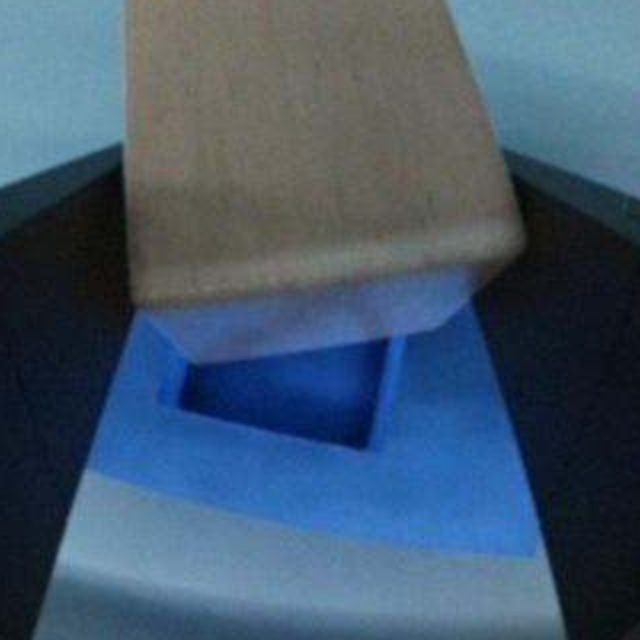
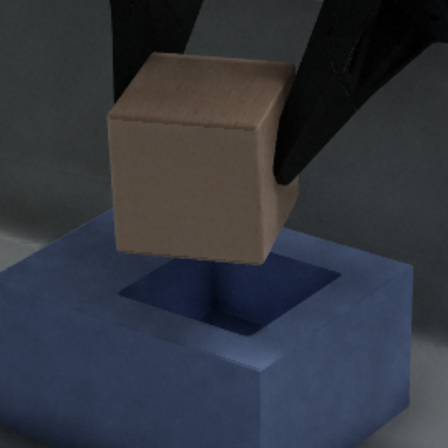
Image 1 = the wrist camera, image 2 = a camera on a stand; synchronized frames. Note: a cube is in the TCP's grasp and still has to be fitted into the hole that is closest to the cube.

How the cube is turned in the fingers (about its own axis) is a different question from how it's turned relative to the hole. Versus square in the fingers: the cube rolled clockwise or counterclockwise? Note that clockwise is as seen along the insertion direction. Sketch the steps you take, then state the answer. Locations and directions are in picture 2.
Across its lower end, its midline runs from (137, 218) to (282, 231)
Square in the fingers, that would run from (141, 213) to (278, 236)
So it's rolled about 9° counterclockwise
Answer: Counterclockwise
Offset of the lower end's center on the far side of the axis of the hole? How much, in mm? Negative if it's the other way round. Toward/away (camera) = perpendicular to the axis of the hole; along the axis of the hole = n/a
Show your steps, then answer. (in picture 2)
Lower end at (209, 225), hole at (230, 283)
Gap along the axis ≈ 25.7 mm
Pushed straight in, it lands at (210, 301)
Its miss has a component of 17.4 px to the near side
Scale that way ≈ 1.47 px/mm
Offset = 17.4 / 1.47 = 11.8 mm
Answer: -11.8
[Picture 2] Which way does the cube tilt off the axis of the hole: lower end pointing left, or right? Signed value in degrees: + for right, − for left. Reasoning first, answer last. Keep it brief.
Lower end at (209, 225)
30 mm back along its center line: (205, 134)
If it were straight, that would be at (208, 132)
The difference has a component of 3.3 px left
At about 3.41 px/mm, that's 3.3 / 3.41 = 1.0 mm
Its top leans asin(1.0 / 30) = 2° that way, so its lower end points right
Answer: 2
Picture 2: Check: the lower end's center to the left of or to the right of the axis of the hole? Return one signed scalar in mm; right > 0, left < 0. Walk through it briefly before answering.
Lower end at (209, 225), hole at (230, 283)
Gap along the axis ≈ 25.7 mm
Pushed straight in, it lands at (210, 301)
Its miss has a component of 19.9 px left
Scale that way ≈ 3.27 px/mm
Offset = 19.9 / 3.27 = 6.1 mm
Answer: -6.1
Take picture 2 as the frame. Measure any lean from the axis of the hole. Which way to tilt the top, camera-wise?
Away from the camera.
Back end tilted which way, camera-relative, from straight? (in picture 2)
Toward the camera.
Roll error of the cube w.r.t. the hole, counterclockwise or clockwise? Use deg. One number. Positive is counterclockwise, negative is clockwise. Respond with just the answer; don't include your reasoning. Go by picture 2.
21
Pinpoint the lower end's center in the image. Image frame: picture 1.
(298, 227)
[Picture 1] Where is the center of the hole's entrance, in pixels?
(293, 320)
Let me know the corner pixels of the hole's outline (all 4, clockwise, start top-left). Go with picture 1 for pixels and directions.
(212, 191), (422, 233), (382, 457), (154, 406)
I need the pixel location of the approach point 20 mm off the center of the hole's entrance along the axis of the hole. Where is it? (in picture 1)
(293, 303)
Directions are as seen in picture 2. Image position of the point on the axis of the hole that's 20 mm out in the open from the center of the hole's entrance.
(229, 225)
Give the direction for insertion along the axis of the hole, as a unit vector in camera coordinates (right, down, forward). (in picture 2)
[-0.02, 0.88, 0.47]
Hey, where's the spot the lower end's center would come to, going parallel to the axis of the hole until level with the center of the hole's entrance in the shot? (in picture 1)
(297, 262)
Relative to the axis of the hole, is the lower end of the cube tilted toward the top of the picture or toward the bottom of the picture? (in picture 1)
Down
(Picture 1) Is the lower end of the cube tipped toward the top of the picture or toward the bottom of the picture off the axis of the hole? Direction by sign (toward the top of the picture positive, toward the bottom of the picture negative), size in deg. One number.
-3
